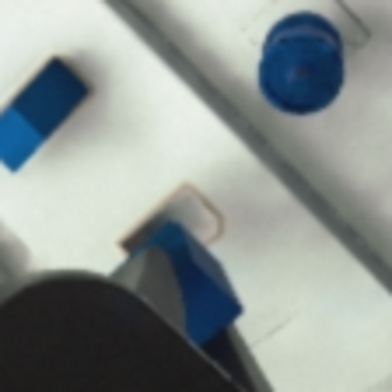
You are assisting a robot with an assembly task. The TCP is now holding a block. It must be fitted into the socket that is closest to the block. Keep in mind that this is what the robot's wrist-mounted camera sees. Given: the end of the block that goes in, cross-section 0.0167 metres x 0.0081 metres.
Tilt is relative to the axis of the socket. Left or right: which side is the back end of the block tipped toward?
Right
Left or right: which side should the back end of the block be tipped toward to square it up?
Left
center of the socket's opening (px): [172, 236]
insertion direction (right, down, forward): [0.18, -0.42, 0.89]
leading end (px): [151, 262]
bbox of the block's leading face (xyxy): [108, 219, 190, 297]
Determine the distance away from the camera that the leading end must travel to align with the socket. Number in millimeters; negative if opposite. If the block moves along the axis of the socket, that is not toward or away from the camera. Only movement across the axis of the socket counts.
1.2
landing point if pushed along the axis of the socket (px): [163, 228]
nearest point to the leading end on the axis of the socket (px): [161, 271]
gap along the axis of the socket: 14.0 mm
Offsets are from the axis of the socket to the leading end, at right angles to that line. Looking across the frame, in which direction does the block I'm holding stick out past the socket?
To the left.
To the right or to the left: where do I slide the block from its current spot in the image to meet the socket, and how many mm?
To the right, 2.2 mm
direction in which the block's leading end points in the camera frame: [-0.10, -0.34, 0.93]
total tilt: 17 deg
